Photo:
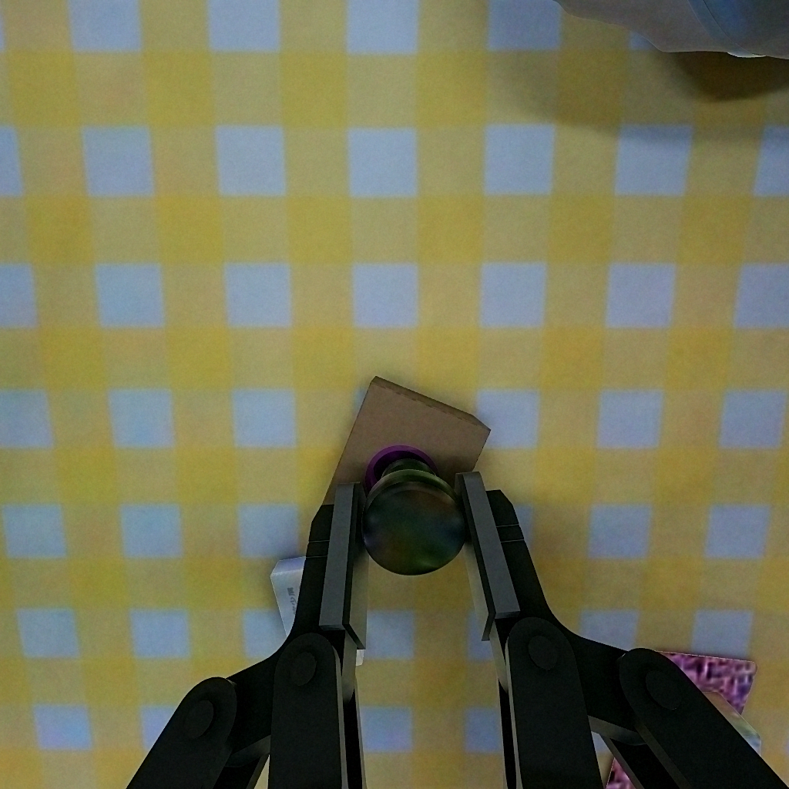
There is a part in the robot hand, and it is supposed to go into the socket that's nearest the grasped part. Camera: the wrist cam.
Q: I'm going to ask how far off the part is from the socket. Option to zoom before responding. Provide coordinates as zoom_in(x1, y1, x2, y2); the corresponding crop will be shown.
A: zoom_in(350, 400, 510, 560)
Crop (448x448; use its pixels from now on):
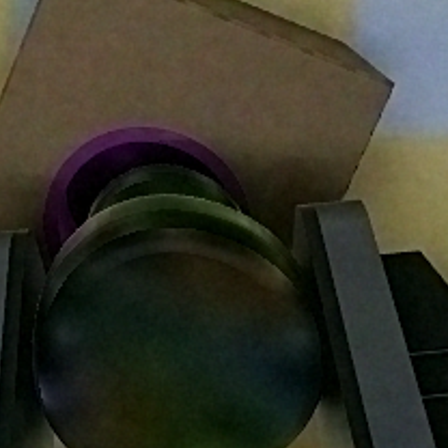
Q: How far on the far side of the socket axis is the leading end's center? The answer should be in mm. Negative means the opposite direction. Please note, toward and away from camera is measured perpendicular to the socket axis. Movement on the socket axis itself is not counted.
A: 0.6
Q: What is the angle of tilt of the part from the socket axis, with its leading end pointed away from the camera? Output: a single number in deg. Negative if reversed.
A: -2
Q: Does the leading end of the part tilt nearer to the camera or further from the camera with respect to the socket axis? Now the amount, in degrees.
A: 2 degrees nearer
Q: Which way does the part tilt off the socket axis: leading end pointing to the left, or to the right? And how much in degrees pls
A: 1 degree right
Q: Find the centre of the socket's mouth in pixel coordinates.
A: [146, 225]
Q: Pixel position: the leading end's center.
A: [166, 238]
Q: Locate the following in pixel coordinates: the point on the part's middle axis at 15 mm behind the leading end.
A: [169, 296]
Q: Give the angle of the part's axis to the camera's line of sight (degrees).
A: 25
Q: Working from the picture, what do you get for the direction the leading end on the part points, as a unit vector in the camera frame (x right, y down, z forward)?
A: [0.02, -0.17, 0.99]
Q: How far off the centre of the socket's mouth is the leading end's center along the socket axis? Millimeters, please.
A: 3.2 mm
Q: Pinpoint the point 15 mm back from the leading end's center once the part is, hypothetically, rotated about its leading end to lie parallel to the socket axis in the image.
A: [171, 290]
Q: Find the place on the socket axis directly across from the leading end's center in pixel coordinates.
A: [147, 235]
